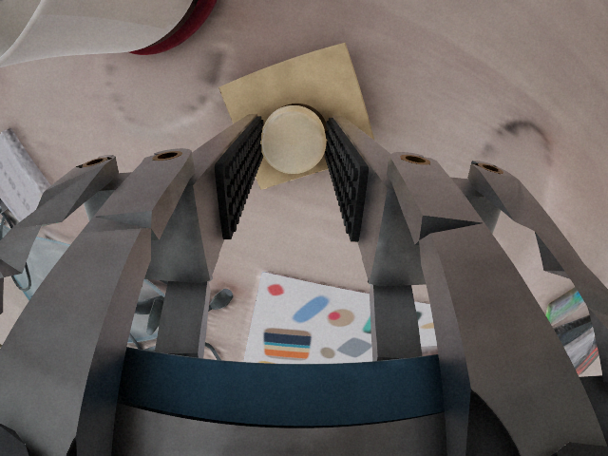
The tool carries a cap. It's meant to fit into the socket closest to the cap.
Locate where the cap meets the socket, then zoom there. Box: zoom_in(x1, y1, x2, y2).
zoom_in(240, 70, 370, 200)
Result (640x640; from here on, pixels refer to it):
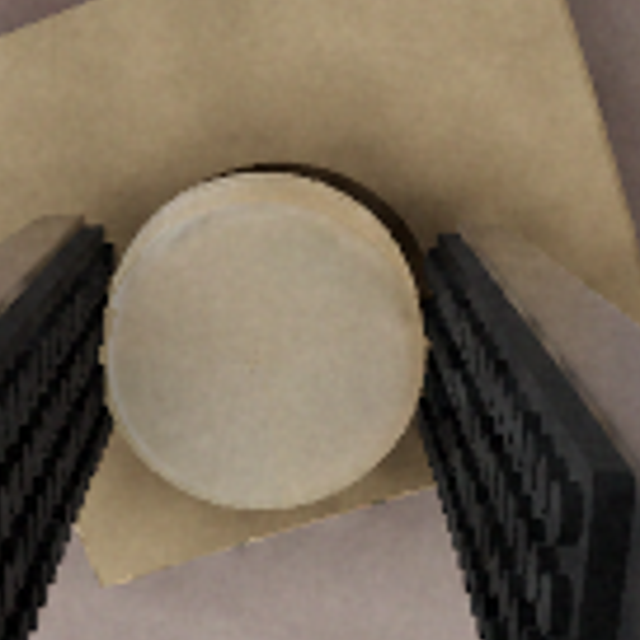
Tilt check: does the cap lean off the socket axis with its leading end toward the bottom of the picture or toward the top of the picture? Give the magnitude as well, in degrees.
2 deg up
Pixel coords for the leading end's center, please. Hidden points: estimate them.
x=263, y=319
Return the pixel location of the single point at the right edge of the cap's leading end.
x=416, y=319
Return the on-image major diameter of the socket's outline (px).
311
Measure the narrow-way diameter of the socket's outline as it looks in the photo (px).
296
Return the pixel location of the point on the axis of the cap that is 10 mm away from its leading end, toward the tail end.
x=262, y=343
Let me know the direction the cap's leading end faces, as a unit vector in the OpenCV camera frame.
[-0.02, -0.53, 0.85]
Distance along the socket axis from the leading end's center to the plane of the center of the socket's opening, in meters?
Hard to tell from nearly end-on: probably 0.000 to 0.012 m. A side view would help.
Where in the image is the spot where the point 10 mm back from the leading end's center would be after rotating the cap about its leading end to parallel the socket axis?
x=255, y=340
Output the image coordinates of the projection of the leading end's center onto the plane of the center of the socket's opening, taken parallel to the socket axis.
x=264, y=316
